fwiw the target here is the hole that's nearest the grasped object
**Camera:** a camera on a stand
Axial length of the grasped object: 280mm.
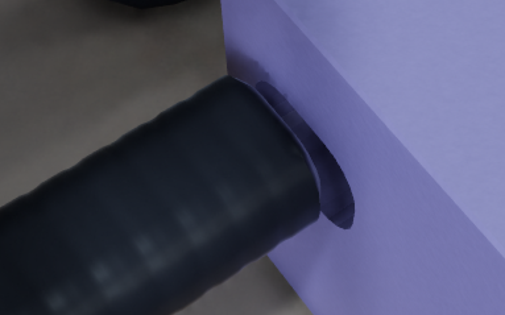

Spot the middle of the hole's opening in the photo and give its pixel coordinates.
(302, 156)
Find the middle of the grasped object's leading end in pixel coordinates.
(279, 141)
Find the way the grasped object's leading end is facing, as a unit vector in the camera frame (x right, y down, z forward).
[0.76, -0.52, 0.38]
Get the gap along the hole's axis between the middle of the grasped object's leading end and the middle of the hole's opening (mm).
3 mm
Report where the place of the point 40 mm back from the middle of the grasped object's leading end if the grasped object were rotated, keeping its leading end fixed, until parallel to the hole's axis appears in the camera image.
(68, 267)
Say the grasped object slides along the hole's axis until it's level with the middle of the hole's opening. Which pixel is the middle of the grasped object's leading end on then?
(292, 134)
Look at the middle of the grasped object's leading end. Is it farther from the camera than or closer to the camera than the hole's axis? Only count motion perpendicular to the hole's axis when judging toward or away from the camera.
Closer
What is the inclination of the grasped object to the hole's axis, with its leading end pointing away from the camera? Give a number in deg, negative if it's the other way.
-1
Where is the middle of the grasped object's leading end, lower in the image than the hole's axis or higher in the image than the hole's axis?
Higher
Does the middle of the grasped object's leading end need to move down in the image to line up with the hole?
Yes
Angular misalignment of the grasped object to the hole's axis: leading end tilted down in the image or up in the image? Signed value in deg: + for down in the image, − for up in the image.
-1
